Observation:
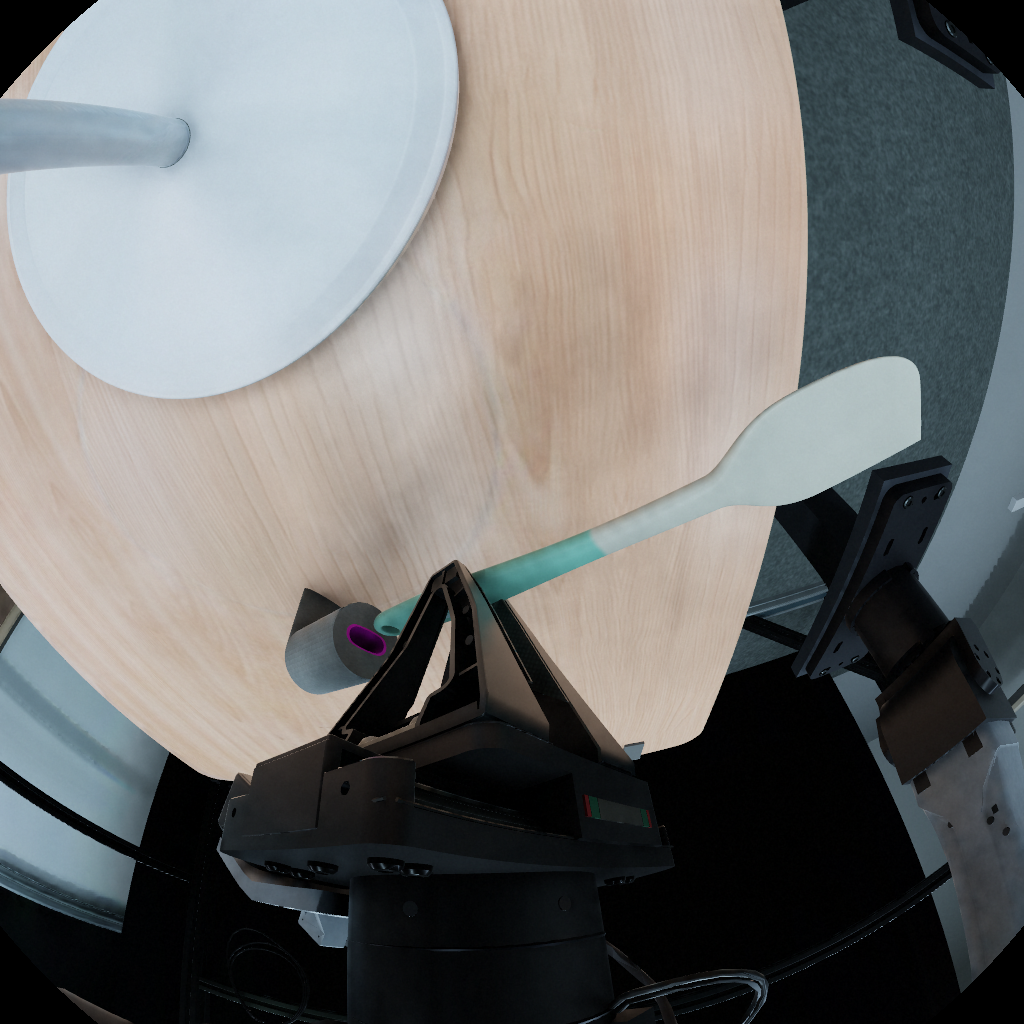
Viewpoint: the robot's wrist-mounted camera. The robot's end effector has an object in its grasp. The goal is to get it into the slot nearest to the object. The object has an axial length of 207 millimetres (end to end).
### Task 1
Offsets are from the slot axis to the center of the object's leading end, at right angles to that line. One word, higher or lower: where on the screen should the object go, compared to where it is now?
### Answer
lower
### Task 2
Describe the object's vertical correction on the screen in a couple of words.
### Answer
Move it down
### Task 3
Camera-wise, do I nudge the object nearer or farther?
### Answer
nearer
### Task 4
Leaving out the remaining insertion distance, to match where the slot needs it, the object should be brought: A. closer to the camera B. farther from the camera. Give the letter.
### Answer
A
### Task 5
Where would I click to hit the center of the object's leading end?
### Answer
[379, 628]
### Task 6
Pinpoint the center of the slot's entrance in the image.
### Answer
[366, 640]
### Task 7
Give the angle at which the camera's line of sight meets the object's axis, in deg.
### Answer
40°
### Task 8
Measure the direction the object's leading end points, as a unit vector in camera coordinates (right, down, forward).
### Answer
[-0.78, 0.39, 0.48]
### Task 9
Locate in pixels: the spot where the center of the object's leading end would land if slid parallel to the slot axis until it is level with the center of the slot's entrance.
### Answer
[368, 633]
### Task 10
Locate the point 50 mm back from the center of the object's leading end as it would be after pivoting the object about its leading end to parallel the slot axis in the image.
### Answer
[463, 592]
